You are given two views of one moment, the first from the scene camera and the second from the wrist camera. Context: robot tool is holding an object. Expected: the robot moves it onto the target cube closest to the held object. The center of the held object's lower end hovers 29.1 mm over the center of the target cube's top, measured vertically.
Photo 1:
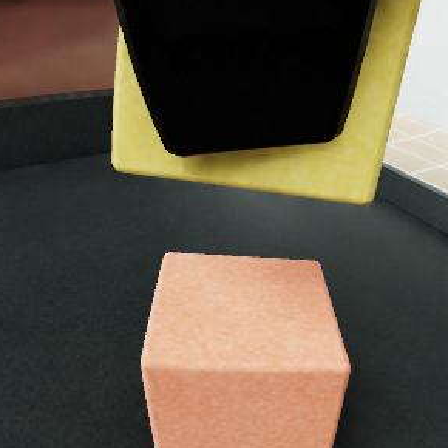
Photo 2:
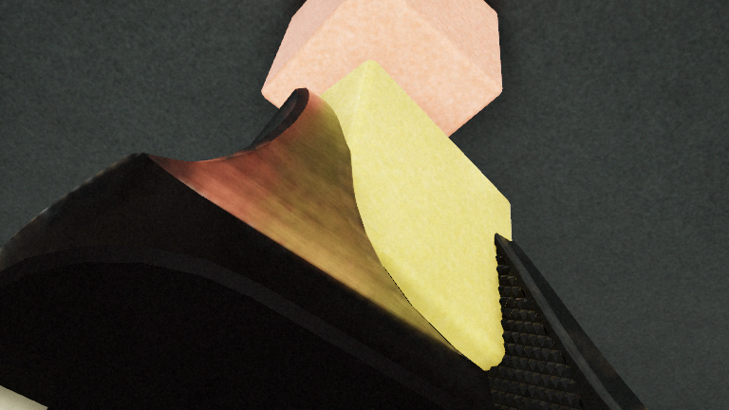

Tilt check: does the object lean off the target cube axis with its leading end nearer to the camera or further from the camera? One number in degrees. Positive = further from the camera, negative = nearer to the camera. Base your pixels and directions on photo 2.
-1
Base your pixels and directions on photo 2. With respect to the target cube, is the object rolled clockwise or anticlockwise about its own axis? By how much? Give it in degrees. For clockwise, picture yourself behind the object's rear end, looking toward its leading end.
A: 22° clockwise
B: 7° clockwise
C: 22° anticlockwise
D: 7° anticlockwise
B
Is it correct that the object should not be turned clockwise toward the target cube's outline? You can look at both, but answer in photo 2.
Yes
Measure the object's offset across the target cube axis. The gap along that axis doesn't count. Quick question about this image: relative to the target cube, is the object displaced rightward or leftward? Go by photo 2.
It's displaced rightward.
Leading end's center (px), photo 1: (253, 149)
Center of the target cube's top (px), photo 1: (244, 301)
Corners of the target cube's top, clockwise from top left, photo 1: (164, 248), (321, 257), (353, 366), (138, 362)
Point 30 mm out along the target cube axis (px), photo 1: (257, 145)
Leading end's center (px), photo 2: (364, 184)
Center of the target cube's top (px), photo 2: (378, 94)
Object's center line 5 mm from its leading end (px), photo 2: (360, 203)
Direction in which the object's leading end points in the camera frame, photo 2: [0.12, -0.64, 0.76]
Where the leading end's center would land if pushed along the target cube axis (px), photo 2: (381, 93)
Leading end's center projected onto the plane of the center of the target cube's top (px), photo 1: (240, 300)
